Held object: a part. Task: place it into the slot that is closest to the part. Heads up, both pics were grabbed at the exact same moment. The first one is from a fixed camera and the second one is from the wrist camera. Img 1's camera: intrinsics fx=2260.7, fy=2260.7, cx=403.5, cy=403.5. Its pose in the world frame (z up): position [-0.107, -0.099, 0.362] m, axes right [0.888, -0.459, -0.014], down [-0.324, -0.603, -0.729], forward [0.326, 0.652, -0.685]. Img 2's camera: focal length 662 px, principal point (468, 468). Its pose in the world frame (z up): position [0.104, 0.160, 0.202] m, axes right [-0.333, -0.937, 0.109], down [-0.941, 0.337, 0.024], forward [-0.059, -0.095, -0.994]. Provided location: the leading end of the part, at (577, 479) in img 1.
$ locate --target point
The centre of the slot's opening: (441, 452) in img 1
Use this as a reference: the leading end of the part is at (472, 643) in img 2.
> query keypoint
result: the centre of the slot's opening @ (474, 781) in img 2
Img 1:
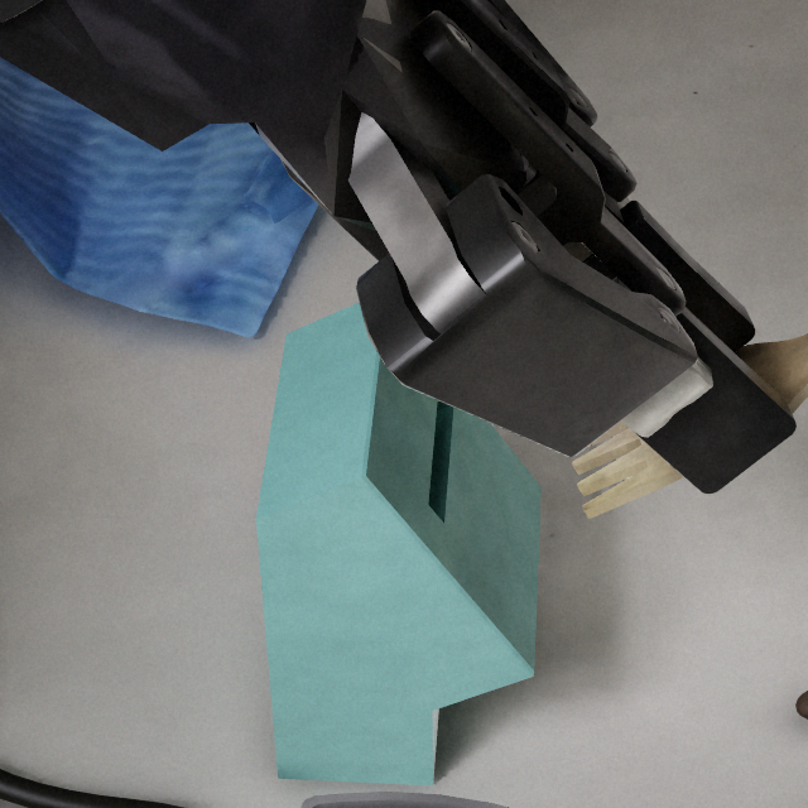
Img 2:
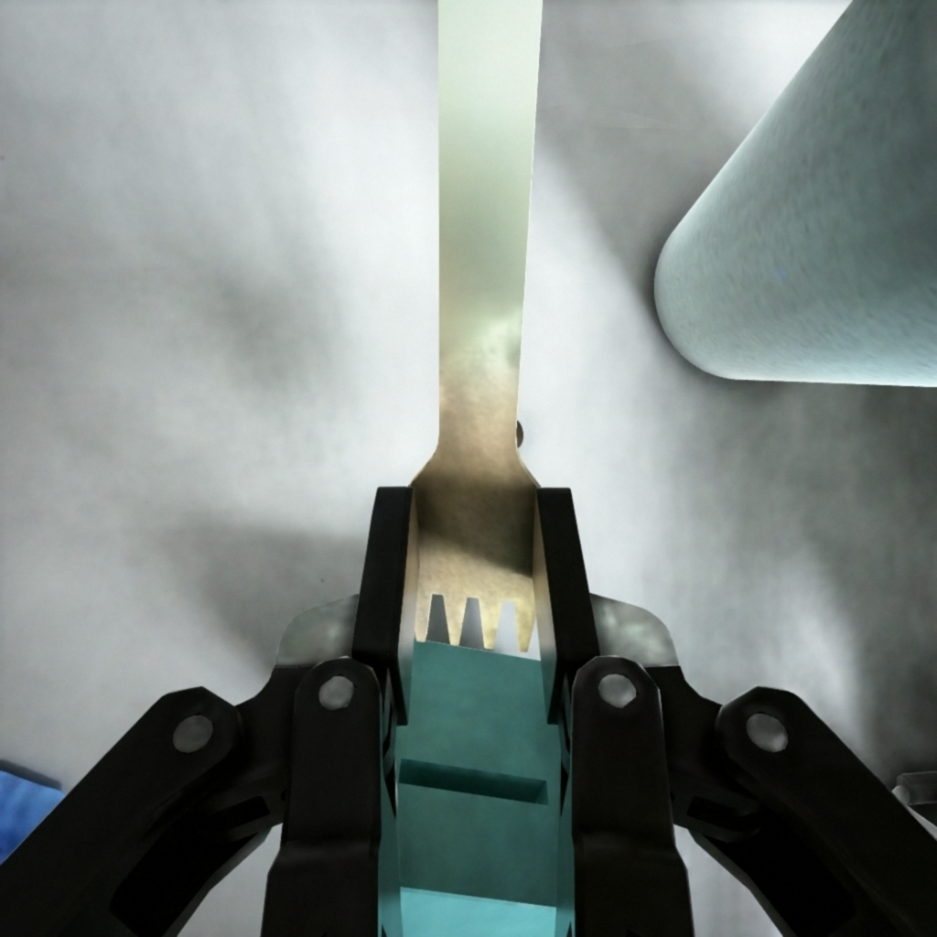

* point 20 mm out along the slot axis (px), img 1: (534, 416)
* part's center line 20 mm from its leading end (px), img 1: (671, 431)
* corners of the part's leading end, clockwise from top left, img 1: (567, 440), (572, 448), (588, 519), (583, 511)
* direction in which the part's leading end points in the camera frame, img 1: [-0.86, 0.46, 0.22]
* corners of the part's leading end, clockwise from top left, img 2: (417, 634), (528, 645), (528, 652), (415, 641)
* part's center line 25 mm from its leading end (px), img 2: (474, 552)
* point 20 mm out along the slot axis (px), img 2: (499, 721)
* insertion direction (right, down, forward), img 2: [-0.23, 0.82, 0.52]
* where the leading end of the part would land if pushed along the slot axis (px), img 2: (455, 692)
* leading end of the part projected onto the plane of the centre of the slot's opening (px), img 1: (502, 507)
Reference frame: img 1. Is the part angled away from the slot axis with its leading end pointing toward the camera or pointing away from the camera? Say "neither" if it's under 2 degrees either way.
toward
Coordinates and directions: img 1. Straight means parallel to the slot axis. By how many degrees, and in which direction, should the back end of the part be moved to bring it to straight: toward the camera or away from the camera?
11°, toward the camera
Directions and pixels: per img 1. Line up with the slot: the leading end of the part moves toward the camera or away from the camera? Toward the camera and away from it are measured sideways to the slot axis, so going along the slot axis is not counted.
toward
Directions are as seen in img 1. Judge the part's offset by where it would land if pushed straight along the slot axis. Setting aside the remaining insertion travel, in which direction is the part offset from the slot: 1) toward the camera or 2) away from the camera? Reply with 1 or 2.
2
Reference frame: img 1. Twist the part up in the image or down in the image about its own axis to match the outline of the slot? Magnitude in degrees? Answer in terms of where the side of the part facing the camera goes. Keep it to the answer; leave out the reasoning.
7 degrees down
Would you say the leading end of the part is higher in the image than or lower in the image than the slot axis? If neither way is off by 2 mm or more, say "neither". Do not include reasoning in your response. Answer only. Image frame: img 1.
lower
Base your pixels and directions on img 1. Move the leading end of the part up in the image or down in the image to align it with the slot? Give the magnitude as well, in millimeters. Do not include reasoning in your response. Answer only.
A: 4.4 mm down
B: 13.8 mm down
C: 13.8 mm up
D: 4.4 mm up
C
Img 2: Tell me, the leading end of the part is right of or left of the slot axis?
left
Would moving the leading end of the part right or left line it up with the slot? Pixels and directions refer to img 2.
right
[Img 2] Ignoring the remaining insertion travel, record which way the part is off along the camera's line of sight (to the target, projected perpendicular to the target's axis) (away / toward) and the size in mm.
Away, 19.8 mm
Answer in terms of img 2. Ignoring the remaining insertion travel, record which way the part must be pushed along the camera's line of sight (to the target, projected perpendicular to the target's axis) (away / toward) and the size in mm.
Toward, 19.8 mm
